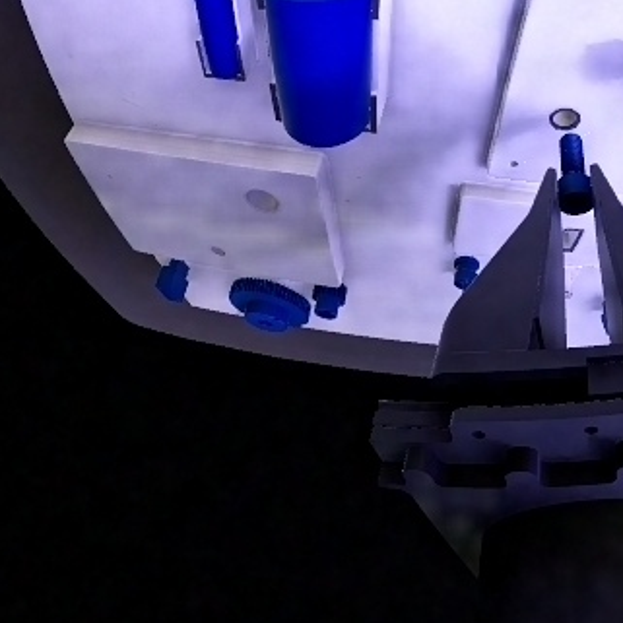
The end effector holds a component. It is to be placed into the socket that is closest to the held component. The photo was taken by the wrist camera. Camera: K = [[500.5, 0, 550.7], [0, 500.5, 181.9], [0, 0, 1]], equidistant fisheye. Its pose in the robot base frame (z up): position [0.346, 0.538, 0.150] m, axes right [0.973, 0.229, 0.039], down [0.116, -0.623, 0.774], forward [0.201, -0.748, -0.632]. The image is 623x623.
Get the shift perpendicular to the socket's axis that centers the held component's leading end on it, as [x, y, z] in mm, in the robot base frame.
[-0.9, -1.4, 0.0]
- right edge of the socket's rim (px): (576, 118)
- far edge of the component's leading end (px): (571, 148)
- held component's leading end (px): (570, 140)
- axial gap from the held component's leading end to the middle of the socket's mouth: 12 mm

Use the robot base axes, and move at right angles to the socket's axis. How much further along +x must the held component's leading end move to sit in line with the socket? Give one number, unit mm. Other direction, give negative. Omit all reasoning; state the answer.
-1

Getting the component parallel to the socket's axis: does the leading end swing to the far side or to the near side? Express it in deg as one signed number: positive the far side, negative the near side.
-0.5

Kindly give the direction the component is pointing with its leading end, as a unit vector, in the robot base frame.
[-0.01, -0.01, -1.00]
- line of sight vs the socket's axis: 43.7 degrees
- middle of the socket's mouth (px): (565, 119)
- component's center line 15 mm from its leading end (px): (574, 172)
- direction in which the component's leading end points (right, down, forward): [-0.05, -0.77, 0.64]

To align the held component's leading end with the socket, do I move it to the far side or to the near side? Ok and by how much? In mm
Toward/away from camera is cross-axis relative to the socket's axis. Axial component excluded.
1 mm to the far side

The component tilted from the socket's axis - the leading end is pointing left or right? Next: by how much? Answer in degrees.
0.6 degrees left
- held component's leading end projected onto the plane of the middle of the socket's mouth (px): (568, 117)
